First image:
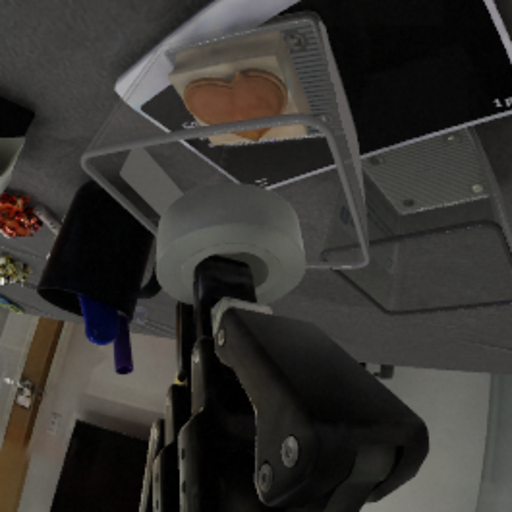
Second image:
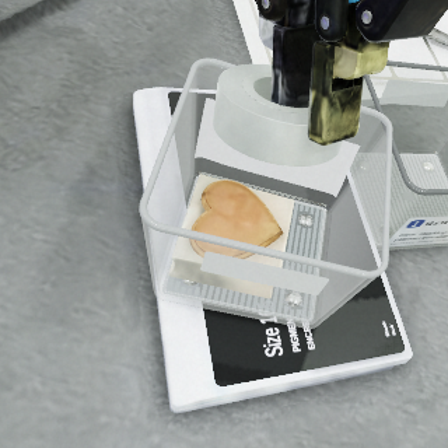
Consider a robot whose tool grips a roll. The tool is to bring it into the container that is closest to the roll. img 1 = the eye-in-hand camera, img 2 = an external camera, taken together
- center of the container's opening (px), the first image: (234, 216)
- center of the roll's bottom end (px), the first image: (228, 233)
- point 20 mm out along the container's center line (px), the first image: (225, 260)
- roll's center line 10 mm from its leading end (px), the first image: (229, 254)
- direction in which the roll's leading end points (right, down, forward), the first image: [-0.01, -0.83, 0.56]
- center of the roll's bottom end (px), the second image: (278, 132)
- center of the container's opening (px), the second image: (286, 158)
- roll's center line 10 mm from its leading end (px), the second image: (283, 111)
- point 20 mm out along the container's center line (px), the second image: (298, 128)
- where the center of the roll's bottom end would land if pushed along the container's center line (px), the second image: (272, 150)
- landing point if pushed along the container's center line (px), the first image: (234, 207)
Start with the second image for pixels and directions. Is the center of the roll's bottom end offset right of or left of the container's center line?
left
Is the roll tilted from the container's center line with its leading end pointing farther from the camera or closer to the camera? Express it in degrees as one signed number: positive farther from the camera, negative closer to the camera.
-17
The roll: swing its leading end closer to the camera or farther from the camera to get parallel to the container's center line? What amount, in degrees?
17° farther
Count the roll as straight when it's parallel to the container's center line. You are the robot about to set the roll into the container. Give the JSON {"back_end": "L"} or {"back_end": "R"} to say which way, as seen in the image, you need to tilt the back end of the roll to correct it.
{"back_end": "R"}
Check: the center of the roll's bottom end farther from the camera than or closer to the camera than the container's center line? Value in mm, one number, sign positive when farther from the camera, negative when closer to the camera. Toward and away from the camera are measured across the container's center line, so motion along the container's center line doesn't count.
1.9
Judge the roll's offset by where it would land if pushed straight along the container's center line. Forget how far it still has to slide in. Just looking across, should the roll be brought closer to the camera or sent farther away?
closer
